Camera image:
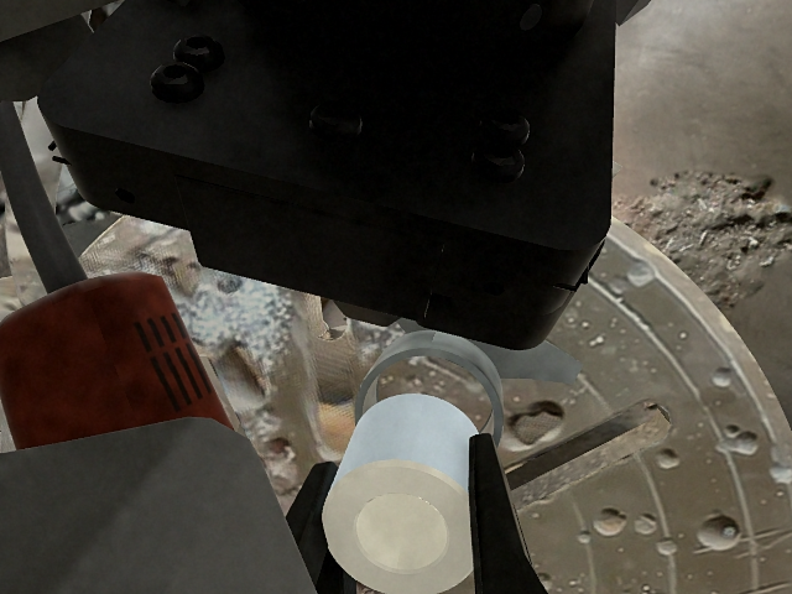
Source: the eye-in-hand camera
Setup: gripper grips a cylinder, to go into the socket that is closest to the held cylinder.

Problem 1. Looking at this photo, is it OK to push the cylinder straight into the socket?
No. Swing the cylinder's rear end 3 degrees left and 7 degrees towards the camera, pivoting on its leading end. Shift the cylinder 8 mm towards the camera. Then push it straight in.
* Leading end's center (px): (417, 450)
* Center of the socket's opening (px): (427, 420)
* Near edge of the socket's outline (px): (445, 358)
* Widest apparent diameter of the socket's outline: 133 px
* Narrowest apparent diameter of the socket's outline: 124 px
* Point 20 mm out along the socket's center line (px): (417, 452)
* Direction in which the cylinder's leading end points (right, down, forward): [0.14, -0.30, 0.94]
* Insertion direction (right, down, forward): [0.16, -0.17, 0.97]
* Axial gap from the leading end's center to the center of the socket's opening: 4 mm
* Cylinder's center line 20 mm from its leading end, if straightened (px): (406, 487)
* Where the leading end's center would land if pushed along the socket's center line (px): (419, 445)
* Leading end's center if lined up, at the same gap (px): (425, 425)
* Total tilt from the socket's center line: 8 degrees
